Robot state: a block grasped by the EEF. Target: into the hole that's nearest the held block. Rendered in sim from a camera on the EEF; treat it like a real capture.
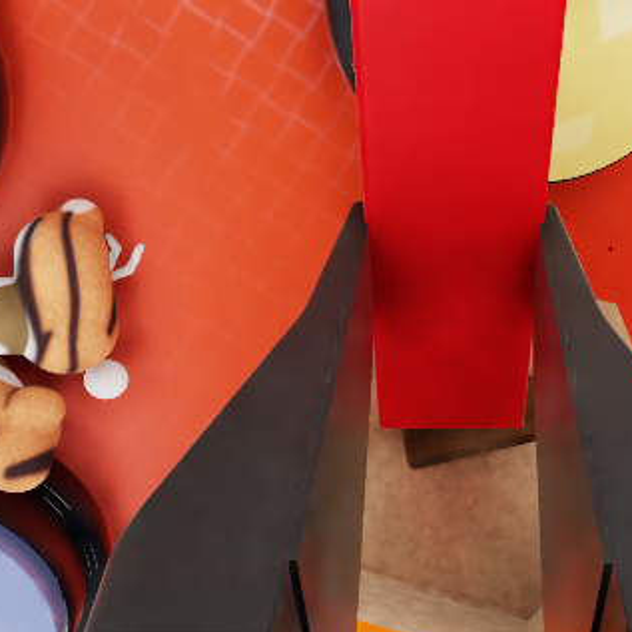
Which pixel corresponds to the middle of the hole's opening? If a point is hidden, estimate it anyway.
[474, 421]
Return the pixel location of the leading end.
[450, 405]
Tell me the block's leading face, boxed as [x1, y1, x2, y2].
[378, 379, 523, 431]
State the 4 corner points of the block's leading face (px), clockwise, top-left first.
[381, 379], [519, 379], [523, 431], [378, 431]
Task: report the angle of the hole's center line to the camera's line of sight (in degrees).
31 degrees
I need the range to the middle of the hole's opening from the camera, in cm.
19.6 cm
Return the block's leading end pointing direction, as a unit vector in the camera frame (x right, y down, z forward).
[-0.02, 0.69, 0.72]
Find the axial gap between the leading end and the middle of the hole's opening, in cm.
0.56 cm
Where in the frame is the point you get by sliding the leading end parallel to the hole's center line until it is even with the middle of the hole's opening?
[453, 419]
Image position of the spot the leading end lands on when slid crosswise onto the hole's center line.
[472, 407]
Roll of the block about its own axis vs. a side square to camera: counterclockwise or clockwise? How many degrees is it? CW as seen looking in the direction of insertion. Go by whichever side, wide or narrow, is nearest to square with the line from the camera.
counterclockwise, 1 degree
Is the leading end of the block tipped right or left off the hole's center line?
left
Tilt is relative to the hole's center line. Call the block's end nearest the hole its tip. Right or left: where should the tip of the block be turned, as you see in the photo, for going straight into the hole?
right
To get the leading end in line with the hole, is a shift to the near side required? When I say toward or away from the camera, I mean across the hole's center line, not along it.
yes
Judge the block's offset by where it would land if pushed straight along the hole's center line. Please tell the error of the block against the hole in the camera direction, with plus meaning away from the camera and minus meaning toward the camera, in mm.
+1.2 mm
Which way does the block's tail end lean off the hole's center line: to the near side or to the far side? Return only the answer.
far side
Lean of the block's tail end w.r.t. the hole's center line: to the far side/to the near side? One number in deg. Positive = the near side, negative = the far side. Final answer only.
-9
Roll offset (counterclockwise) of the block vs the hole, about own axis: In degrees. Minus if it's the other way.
-11
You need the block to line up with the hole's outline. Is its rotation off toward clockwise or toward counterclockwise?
It's off toward clockwise.
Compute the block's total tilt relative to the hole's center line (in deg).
11 degrees
